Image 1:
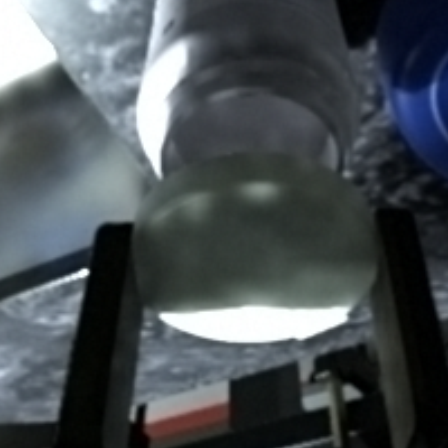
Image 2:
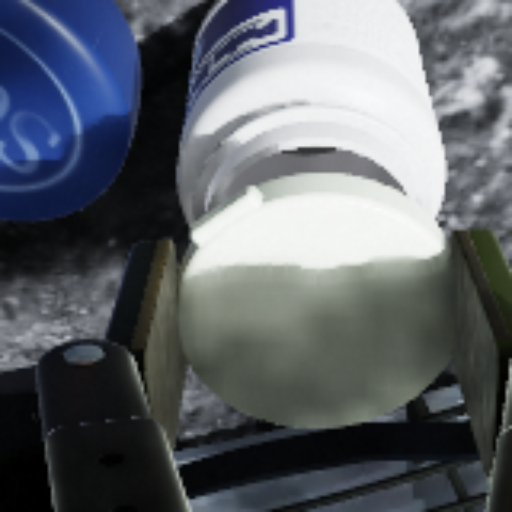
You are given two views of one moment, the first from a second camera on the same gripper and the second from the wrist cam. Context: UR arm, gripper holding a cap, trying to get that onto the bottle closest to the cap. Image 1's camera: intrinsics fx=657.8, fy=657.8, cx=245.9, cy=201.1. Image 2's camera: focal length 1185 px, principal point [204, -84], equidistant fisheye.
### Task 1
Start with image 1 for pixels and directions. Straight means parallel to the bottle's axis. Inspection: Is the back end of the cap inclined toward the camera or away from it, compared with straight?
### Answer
The back end is inclined 4° away from the camera.
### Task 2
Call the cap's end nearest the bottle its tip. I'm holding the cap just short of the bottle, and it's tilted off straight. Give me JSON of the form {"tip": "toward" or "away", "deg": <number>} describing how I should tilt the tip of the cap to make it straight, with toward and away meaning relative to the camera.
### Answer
{"tip": "away", "deg": 4}
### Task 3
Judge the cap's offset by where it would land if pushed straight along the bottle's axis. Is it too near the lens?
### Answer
No
